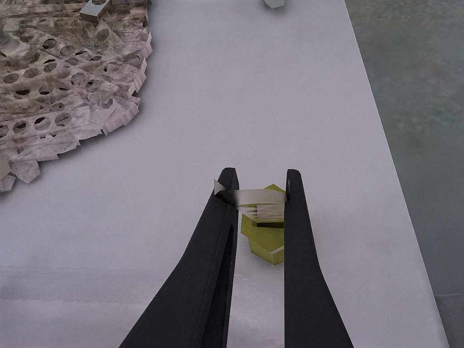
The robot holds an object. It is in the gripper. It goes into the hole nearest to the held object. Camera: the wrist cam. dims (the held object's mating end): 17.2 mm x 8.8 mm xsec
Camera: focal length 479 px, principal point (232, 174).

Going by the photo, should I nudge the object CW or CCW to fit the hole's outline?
Nudge it 5° CW.

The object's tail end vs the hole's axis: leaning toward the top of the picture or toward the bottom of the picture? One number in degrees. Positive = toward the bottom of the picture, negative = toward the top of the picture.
1

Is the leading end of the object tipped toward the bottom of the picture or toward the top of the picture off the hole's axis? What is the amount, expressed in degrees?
1° up

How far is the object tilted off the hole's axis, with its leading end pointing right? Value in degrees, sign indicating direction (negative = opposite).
1
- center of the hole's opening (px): (271, 217)
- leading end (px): (274, 213)
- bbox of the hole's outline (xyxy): [251, 206, 291, 228]
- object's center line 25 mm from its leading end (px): (271, 207)
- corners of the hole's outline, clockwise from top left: (252, 206), (291, 208), (290, 228), (251, 226)
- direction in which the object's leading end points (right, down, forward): [0.14, 0.18, 0.97]
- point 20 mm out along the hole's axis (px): (269, 212)

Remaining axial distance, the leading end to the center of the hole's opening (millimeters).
Hard to tell from nearly end-on: about 0 to 21 mm. A look from the side would help.
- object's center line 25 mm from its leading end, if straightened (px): (272, 206)
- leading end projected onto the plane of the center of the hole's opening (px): (275, 215)
